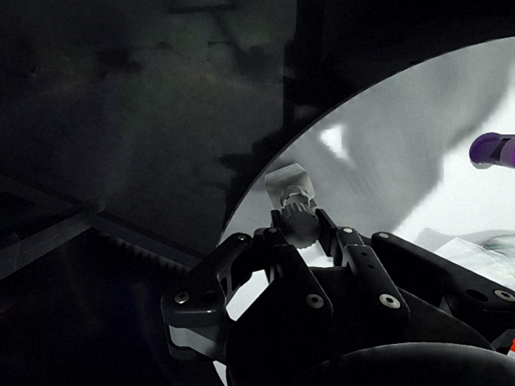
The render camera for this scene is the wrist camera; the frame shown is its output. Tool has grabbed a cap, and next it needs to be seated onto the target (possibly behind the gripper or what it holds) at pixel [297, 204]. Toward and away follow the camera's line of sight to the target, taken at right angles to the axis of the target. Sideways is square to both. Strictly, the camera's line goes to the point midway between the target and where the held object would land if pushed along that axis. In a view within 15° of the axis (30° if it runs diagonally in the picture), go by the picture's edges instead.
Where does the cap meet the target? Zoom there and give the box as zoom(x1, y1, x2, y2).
zoom(230, 170, 330, 270)
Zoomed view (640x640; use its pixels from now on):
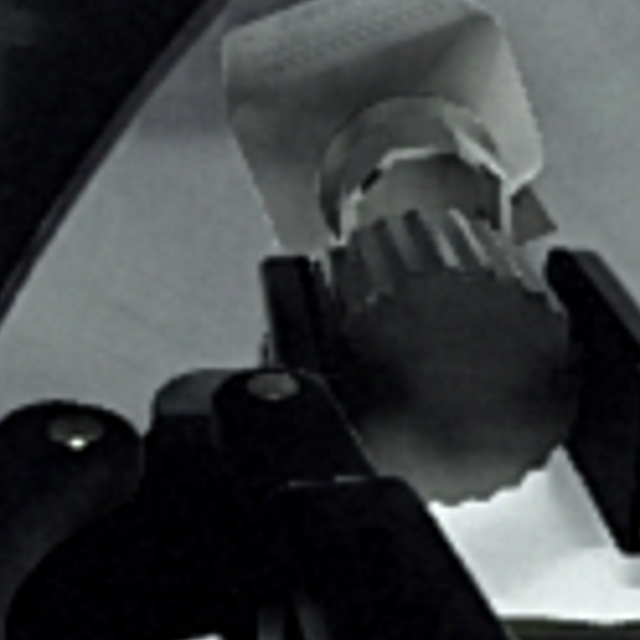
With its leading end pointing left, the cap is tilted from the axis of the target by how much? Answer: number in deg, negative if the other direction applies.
1
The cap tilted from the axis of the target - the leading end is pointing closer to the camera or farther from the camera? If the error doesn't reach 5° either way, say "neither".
neither
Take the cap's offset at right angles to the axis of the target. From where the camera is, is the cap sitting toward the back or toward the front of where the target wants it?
front
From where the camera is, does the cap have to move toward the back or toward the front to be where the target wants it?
back
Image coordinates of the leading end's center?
x=420, y=324
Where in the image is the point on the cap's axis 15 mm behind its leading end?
x=443, y=377
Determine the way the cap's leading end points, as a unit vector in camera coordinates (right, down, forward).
[-0.01, -0.30, 0.95]
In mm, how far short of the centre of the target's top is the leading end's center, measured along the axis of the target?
38.6 mm
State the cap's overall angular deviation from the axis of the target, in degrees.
1°
